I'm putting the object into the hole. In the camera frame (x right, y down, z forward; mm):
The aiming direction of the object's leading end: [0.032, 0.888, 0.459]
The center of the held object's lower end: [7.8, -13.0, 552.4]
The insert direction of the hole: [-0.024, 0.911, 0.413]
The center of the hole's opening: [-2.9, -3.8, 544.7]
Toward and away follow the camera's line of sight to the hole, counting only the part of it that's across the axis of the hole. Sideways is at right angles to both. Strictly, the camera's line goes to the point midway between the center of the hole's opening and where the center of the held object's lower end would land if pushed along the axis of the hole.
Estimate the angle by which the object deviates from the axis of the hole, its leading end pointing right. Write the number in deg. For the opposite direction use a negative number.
3.2

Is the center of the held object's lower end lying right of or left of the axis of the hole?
Right

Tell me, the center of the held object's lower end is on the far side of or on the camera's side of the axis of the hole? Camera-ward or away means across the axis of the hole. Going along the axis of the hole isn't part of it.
Far side

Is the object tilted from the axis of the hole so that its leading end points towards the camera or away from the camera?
Away
